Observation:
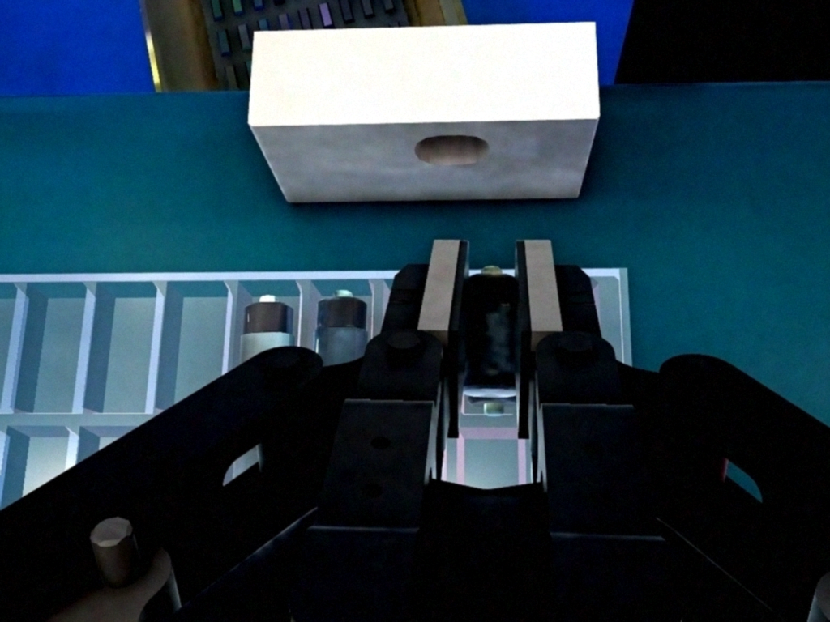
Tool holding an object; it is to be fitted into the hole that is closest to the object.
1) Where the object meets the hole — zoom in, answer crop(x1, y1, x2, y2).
crop(330, 10, 730, 410)
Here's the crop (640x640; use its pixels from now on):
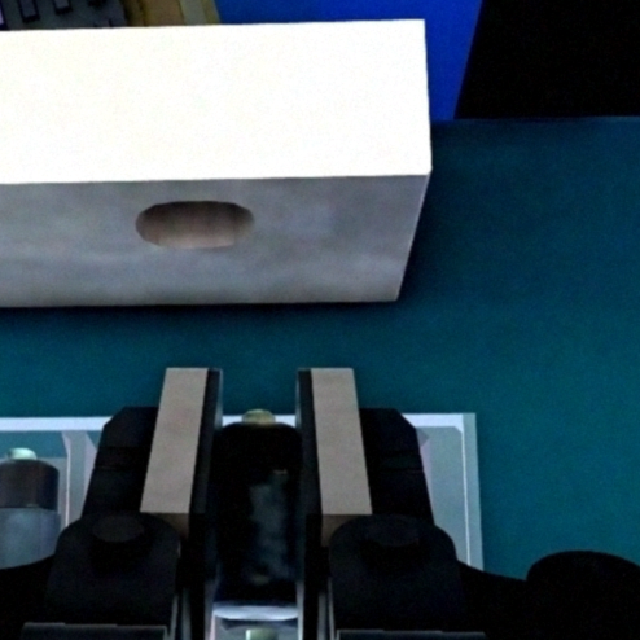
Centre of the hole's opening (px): (195, 225)
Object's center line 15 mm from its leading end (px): (257, 525)
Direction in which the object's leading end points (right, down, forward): [0.03, -0.96, 0.28]
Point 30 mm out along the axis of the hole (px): (195, 440)
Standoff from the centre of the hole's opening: 25 mm
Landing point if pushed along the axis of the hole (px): (256, 237)

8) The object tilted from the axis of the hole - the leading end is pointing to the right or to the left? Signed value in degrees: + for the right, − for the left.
1

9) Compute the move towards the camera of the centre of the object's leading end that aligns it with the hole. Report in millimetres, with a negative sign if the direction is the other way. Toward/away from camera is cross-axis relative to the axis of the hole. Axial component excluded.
4

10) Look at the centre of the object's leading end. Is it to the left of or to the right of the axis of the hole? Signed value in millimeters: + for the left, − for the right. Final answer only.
-8
